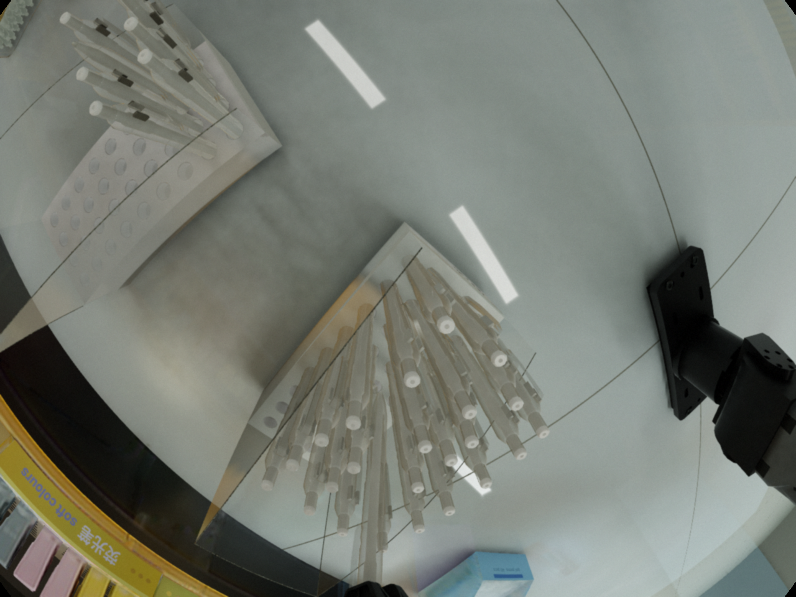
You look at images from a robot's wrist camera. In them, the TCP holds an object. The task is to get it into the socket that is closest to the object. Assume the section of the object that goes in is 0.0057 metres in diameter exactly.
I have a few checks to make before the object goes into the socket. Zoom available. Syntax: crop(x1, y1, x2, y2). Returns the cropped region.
crop(330, 360, 430, 460)
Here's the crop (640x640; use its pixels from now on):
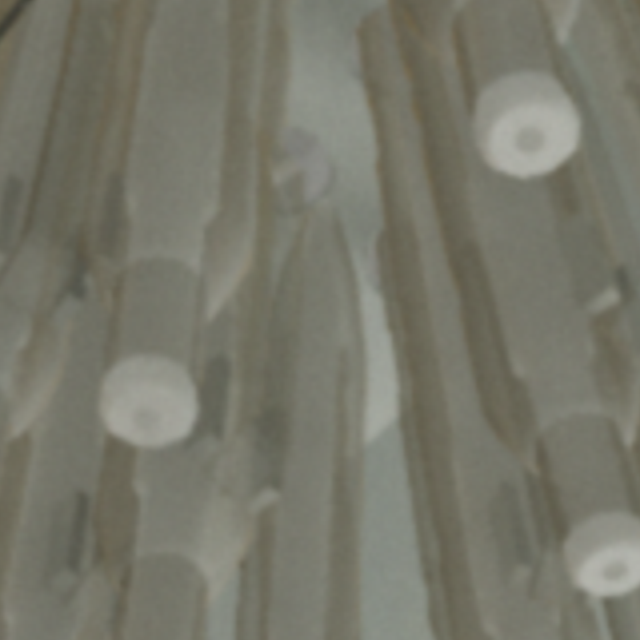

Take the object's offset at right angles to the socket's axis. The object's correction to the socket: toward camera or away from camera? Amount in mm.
Away from camera, 4.4 mm.

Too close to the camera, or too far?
Too close.

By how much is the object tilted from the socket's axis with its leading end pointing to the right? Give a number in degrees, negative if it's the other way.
3

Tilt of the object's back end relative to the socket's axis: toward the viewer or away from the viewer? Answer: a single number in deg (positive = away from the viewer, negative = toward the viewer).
9

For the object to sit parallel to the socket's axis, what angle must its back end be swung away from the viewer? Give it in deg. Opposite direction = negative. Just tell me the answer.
-9
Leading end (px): x=323, y=200
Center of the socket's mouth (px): x=280, y=171
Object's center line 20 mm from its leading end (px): x=312, y=363
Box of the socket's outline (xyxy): [230, 130, 330, 212]
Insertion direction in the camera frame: [-0.05, -0.32, 0.95]
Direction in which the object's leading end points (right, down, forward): [0.01, -0.47, 0.88]
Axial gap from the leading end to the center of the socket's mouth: 0.0110 m
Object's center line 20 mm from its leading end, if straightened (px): x=324, y=335
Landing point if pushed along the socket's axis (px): x=323, y=134
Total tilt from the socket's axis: 10°
